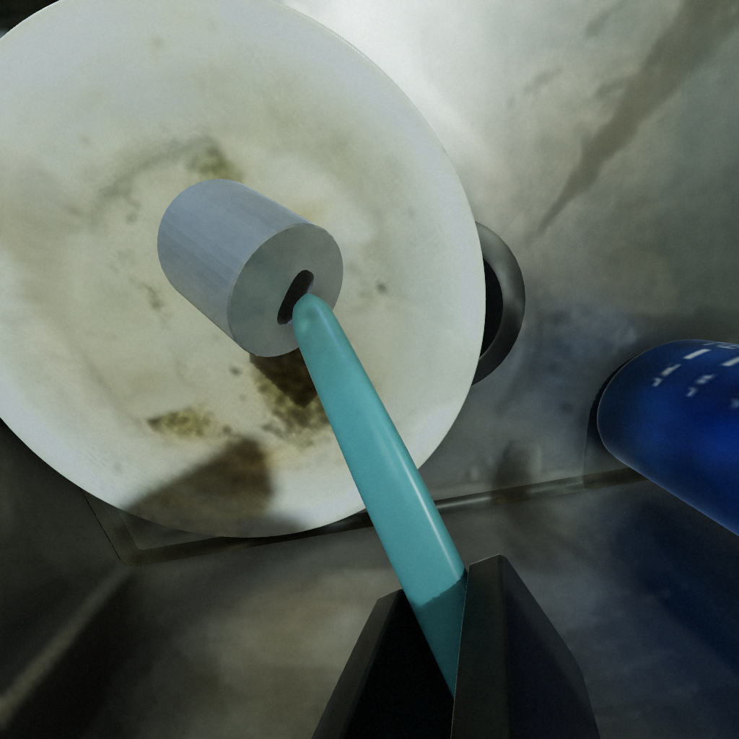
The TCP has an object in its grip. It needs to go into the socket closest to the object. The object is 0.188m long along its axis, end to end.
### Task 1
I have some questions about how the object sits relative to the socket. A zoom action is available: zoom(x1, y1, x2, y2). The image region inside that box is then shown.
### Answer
zoom(240, 240, 480, 480)
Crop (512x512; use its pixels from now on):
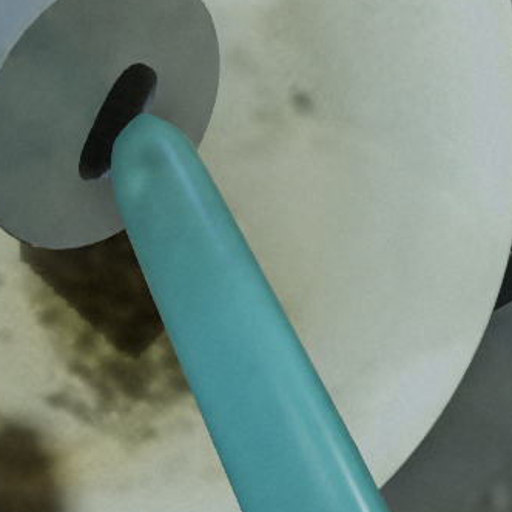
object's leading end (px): (132, 128)
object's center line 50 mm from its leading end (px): (273, 428)
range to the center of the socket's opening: 9.4 cm
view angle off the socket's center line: 50.8°
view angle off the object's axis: 47.5°
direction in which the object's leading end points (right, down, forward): [-0.43, -0.81, 0.40]
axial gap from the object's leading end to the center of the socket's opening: 0.24 cm
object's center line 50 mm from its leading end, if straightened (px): (406, 321)
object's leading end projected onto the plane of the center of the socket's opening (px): (121, 121)
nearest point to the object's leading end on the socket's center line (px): (129, 133)
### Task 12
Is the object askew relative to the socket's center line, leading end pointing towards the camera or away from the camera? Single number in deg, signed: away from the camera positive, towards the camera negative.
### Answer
8.8
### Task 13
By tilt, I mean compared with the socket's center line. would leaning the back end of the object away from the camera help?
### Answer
yes
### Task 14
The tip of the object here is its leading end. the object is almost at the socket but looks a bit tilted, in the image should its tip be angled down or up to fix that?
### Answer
its tip should be angled down.
